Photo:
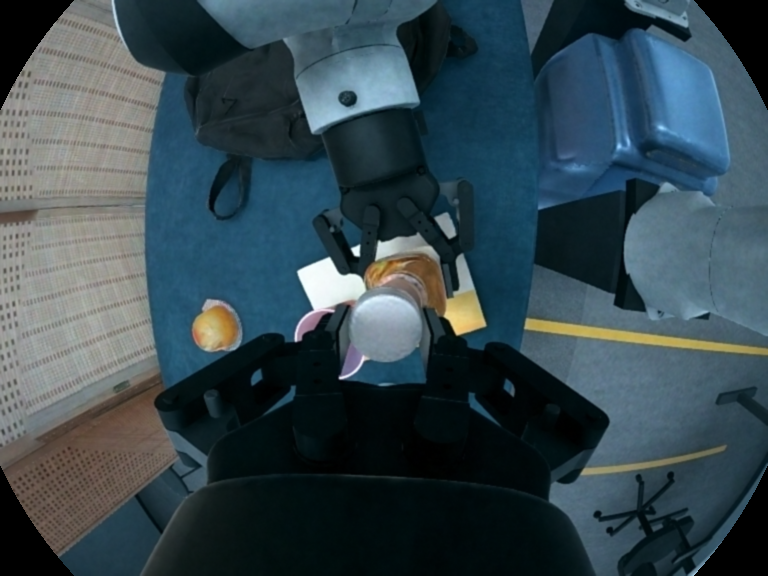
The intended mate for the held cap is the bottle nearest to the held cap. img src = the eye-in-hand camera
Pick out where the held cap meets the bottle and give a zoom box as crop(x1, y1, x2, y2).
crop(320, 260, 430, 370)
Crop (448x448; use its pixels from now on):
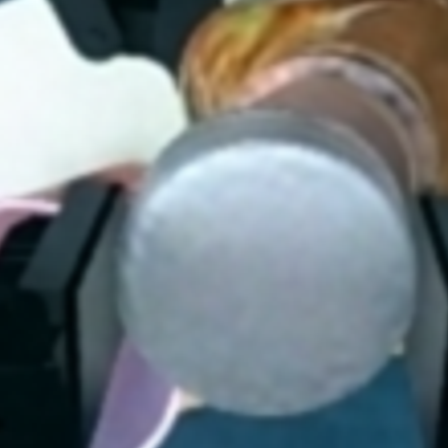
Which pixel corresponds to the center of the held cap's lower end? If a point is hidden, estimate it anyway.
[268, 237]
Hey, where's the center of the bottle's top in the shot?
[310, 187]
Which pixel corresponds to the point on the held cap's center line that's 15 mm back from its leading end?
[266, 282]
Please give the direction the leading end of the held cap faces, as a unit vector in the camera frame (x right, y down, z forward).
[0.02, -0.28, 0.96]
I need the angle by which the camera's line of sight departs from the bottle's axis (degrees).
17°
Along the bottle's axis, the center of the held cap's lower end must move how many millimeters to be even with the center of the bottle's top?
23.0 mm
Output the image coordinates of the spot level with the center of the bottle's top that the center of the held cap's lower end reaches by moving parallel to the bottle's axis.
[298, 196]
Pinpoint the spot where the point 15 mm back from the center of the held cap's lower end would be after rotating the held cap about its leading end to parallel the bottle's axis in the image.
[243, 270]
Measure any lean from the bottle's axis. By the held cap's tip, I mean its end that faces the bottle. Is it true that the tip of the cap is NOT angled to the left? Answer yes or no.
no
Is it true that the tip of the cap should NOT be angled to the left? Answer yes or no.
yes
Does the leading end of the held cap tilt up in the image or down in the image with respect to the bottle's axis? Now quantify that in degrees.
Up, 6°
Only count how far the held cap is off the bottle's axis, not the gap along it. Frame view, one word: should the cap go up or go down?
up
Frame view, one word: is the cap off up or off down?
down
